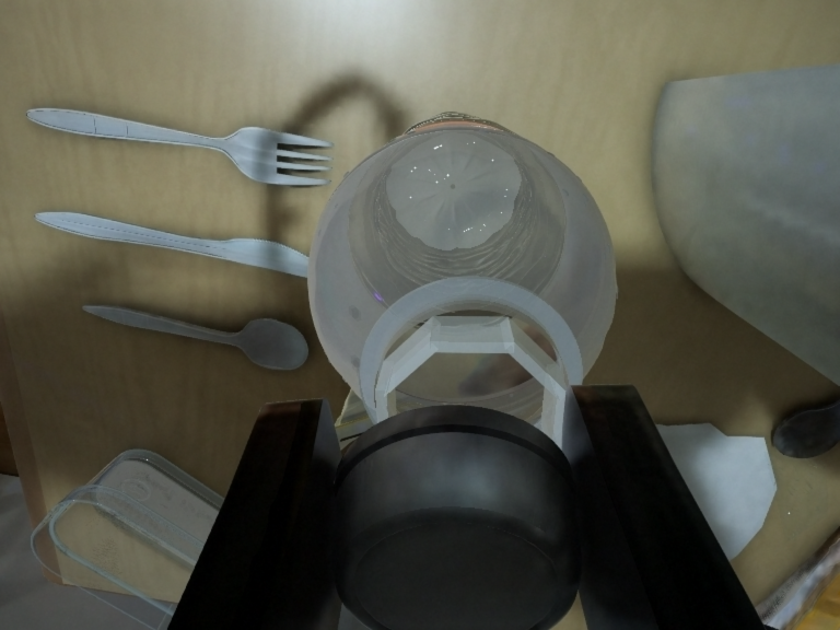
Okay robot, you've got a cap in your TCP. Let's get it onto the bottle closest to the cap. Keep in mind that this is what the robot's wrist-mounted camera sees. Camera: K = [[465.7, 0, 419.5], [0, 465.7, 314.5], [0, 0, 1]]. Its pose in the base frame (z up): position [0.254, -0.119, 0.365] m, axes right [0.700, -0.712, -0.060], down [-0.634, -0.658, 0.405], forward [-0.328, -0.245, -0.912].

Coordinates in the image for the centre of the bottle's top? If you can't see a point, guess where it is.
[470, 426]
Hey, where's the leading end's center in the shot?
[453, 499]
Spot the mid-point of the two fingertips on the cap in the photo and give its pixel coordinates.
[447, 449]
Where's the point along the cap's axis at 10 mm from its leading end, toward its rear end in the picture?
[454, 578]
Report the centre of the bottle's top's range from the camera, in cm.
5.9 cm
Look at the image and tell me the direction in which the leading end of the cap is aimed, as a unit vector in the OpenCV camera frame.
[0.05, -0.48, 0.87]
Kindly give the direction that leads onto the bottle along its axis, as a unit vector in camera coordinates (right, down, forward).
[0.06, -0.41, 0.91]
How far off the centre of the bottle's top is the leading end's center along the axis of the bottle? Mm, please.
3 mm
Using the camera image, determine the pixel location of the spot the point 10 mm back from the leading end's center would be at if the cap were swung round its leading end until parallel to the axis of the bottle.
[453, 572]
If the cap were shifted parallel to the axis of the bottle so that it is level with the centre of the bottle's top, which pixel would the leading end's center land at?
[452, 479]
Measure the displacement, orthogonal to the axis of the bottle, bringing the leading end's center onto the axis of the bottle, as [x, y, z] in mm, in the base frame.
[7.4, 4.6, 0.0]
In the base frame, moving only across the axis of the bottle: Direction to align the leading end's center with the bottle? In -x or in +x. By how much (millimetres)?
+x, 7 mm
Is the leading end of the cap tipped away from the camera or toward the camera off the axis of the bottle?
Toward
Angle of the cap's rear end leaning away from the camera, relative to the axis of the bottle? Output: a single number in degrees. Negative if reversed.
+5
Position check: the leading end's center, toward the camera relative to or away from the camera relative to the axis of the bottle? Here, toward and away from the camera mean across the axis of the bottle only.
Away
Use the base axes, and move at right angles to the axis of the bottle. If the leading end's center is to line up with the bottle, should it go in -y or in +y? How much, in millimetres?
+y, 5 mm
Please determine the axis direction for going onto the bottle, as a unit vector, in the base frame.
[0.00, 0.00, -1.00]
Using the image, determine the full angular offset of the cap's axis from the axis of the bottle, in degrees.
5 degrees
